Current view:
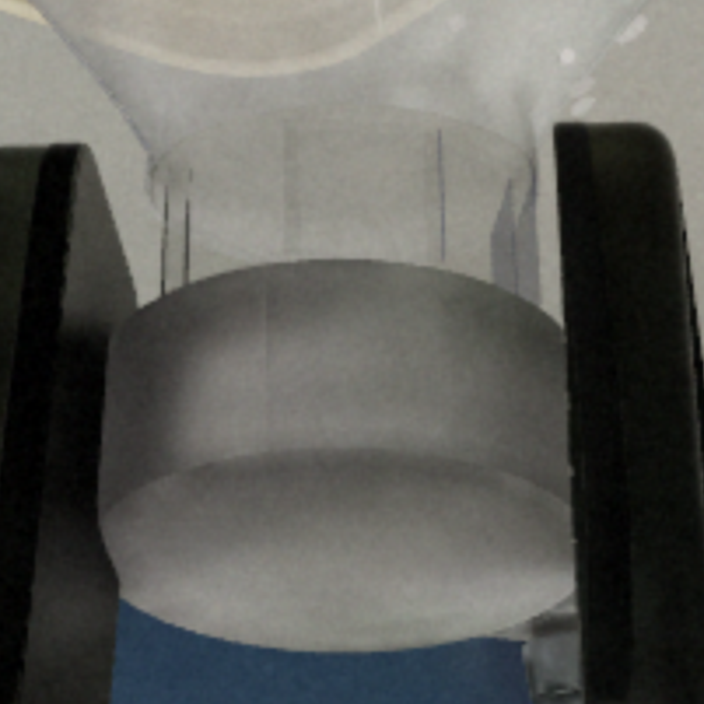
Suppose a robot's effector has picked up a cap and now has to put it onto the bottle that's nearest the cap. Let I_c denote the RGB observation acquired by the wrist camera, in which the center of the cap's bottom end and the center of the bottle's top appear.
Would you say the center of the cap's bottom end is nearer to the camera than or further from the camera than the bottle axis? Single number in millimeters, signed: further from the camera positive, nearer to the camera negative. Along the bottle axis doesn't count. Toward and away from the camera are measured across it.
-0.2
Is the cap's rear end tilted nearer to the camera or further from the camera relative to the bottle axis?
Nearer
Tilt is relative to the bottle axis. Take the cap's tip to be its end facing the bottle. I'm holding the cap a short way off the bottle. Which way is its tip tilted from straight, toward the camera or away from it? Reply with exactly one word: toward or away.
away
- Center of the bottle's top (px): x=343, y=325
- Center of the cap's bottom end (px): x=339, y=371
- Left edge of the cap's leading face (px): x=96, y=371
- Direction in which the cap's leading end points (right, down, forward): [0.02, -0.77, 0.64]
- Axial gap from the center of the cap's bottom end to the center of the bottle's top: 3.0 mm
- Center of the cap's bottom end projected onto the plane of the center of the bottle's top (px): x=339, y=324
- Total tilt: 6.1°
